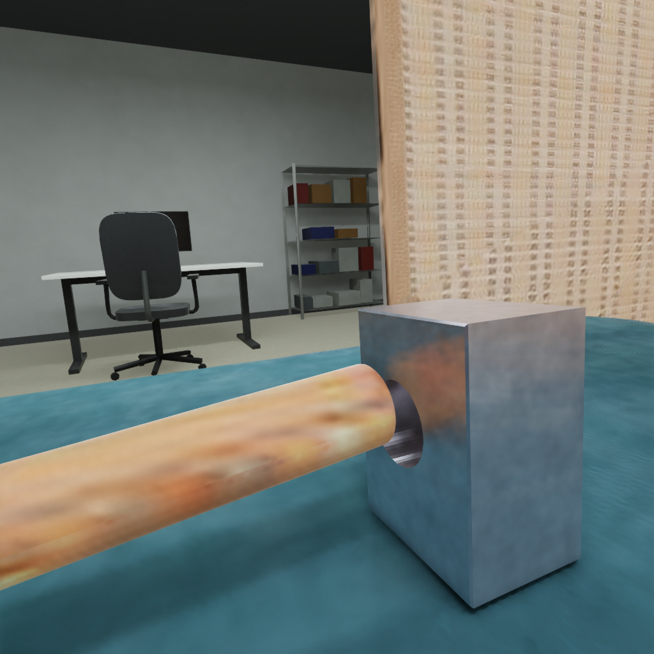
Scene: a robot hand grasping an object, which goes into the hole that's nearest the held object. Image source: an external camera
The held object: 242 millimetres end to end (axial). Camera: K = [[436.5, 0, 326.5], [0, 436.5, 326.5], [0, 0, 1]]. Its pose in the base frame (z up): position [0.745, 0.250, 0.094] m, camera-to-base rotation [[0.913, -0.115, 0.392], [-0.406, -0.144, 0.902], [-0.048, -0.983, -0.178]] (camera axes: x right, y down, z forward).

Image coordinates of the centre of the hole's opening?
[396, 423]
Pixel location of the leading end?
[372, 403]
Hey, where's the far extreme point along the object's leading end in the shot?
[355, 408]
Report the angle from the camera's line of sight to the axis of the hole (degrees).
60
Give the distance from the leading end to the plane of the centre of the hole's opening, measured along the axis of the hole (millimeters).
6.1
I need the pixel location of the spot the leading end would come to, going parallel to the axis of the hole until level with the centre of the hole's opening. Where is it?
[389, 399]
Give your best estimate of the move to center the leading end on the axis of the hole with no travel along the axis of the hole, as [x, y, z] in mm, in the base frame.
[0.0, -3.7, -6.8]
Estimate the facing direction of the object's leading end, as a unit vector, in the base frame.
[1.00, 0.06, 0.07]
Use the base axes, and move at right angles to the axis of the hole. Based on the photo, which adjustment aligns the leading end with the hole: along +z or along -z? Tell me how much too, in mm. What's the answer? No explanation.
6.8 mm -z
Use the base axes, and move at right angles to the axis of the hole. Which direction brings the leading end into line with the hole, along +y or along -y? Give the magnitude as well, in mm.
3.7 mm -y
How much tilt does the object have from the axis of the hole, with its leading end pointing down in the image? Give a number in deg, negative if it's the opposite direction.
-5
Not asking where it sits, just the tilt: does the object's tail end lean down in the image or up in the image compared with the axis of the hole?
Down
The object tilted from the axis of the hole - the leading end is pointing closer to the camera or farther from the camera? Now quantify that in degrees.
2° farther
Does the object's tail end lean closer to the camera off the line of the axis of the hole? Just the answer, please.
Yes
